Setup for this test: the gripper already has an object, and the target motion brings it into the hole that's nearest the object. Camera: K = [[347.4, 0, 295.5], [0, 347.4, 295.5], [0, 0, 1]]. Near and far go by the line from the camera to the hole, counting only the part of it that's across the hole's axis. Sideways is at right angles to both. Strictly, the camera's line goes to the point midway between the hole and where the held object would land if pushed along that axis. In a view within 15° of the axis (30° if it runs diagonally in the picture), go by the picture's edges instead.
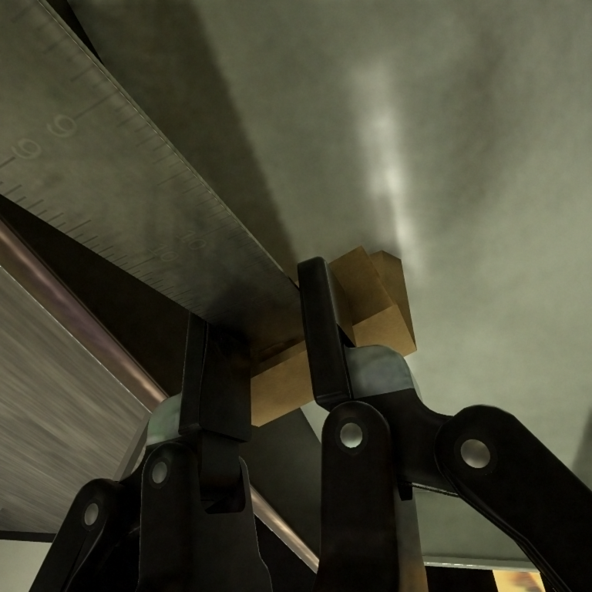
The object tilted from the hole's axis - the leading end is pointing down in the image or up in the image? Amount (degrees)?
0°
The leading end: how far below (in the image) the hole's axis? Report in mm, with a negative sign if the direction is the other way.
-5.4
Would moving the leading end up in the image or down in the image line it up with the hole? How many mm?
5.4 mm down
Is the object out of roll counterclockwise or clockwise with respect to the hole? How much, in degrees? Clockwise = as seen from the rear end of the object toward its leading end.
11° clockwise
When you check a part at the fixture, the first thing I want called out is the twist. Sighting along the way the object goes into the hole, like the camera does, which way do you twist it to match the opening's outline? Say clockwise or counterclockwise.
counterclockwise
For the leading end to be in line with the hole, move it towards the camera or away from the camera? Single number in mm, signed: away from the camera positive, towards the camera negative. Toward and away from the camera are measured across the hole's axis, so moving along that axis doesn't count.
2.6
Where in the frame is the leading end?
(291, 337)
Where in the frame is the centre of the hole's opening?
(277, 348)
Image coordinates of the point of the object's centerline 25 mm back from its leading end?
(250, 304)
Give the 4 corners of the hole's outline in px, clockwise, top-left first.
(238, 363), (314, 323), (318, 332), (240, 373)
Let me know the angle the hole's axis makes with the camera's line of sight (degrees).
34
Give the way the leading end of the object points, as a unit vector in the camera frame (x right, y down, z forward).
[0.41, 0.44, 0.80]
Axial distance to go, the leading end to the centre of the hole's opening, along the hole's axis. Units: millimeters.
1.1 mm
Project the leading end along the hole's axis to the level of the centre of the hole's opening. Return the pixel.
(293, 339)
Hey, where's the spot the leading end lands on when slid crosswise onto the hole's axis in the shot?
(275, 347)
